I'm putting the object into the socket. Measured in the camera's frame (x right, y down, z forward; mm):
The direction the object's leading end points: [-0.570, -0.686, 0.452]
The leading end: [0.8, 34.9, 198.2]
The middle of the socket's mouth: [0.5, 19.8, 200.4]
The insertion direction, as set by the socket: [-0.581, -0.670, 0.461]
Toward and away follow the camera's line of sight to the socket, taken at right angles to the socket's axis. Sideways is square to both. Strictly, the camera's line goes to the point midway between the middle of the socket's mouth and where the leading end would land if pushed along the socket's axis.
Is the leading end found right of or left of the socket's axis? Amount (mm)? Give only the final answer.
9.2 mm left
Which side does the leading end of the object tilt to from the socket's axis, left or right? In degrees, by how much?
1 degree right
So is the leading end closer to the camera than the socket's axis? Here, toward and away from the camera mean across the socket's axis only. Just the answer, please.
No
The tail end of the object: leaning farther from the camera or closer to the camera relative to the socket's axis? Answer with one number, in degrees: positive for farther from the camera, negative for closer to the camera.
1
